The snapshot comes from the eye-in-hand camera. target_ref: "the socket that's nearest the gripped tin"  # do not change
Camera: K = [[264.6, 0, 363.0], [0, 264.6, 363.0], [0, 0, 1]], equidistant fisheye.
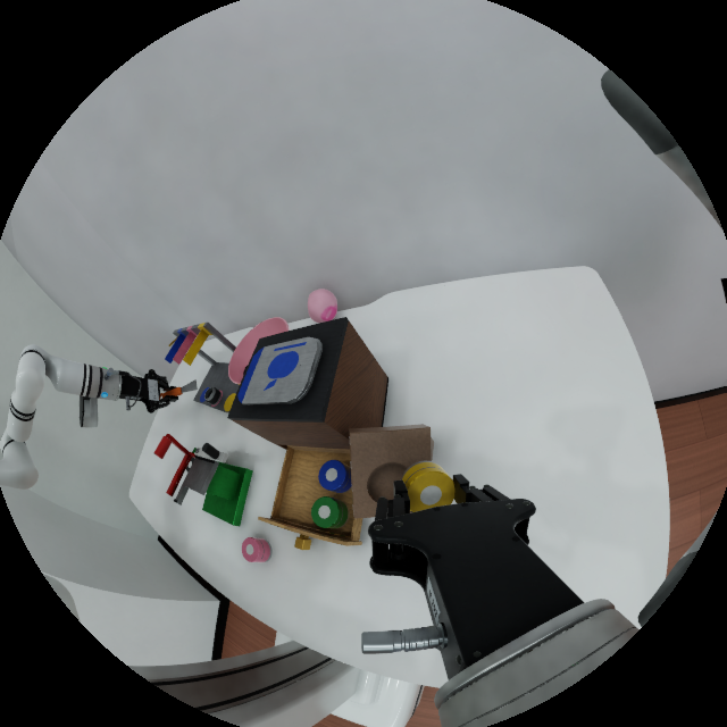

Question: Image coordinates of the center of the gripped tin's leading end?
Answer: [423, 481]
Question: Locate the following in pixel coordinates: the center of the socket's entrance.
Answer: [390, 484]
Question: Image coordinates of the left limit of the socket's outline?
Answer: [367, 485]
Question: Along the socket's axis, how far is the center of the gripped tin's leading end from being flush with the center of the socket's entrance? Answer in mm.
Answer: Unclear from this far: probably 26 to 52 mm. A closer look would help.
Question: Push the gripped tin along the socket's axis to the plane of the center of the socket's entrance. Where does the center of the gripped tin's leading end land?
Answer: [413, 470]
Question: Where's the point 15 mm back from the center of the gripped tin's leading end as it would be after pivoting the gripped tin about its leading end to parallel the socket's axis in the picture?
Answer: [429, 488]
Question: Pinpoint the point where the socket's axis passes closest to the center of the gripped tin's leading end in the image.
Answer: [397, 497]
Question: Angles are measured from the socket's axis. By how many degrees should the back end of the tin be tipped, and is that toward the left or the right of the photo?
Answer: 5°, toward the right.
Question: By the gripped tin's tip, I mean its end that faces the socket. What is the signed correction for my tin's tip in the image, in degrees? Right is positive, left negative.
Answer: -5°
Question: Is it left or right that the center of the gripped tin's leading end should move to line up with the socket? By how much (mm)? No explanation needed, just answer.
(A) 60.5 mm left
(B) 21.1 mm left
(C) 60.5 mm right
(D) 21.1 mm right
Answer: B
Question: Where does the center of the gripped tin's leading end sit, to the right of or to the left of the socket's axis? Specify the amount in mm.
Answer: 21.1 mm right
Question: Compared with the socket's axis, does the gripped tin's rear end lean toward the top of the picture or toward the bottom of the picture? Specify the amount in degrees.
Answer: 3° down
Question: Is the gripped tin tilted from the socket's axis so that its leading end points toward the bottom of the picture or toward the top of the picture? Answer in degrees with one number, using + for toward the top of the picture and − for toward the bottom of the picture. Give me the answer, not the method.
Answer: 3
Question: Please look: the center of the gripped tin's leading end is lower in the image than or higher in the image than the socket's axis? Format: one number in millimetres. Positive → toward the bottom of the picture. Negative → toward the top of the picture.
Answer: -12.4
